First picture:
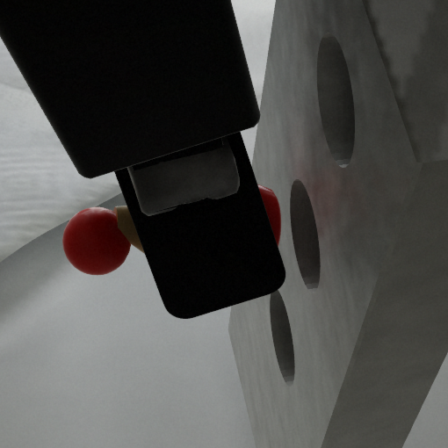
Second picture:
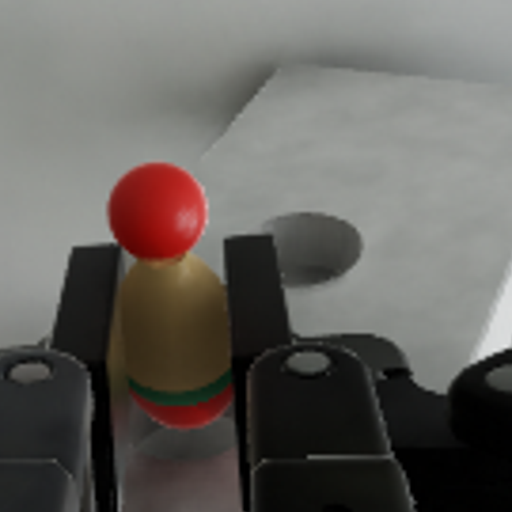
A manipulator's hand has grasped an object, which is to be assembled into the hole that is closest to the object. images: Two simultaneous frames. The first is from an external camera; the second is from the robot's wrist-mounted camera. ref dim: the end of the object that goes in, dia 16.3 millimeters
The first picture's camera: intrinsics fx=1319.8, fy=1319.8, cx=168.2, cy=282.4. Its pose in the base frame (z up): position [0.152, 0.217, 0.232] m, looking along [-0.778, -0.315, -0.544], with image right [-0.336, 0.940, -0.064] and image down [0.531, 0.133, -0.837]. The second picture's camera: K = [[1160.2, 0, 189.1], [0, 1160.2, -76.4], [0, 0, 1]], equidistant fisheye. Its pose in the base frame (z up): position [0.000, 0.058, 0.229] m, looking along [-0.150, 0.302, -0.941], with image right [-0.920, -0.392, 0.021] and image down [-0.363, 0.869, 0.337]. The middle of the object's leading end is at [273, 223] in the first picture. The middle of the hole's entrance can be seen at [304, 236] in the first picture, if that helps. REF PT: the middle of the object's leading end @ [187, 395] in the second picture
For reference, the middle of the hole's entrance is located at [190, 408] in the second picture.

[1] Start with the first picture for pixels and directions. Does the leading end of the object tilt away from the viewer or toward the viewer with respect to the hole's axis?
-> Away
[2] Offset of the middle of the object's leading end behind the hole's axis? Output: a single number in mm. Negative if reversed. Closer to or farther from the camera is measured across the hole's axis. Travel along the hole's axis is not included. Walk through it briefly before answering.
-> The first picture: leading end at [273, 223], hole at [304, 236]
The second picture: leading end at [187, 395], hole at [190, 408]
Let g be the gap along the axis, d the offset away from the first picture's camera, and s the offset downward in the first picture
s ≈ -3.1 mm
In the first picture it looks 5.2 mm out along the axis: 0.98 g + 0.22 d = 5.2
In the second picture it looks -0.1 mm across the axis (right is positive): 0.9 d - 0.45 s = -0.1
Solving: g = 5.7 mm, d = -1.7 mm
Answer: -1.7
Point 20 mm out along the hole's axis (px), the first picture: [197, 252]
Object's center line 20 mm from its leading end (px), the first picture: [164, 224]
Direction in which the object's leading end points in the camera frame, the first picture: [0.98, -0.01, 0.19]
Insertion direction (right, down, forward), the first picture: [0.98, -0.15, 0.11]
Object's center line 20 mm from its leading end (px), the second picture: [170, 298]
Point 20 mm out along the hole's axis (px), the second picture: [172, 300]
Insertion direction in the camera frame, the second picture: [0.12, 0.93, 0.34]
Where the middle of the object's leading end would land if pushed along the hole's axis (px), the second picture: [192, 424]
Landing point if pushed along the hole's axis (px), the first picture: [304, 219]
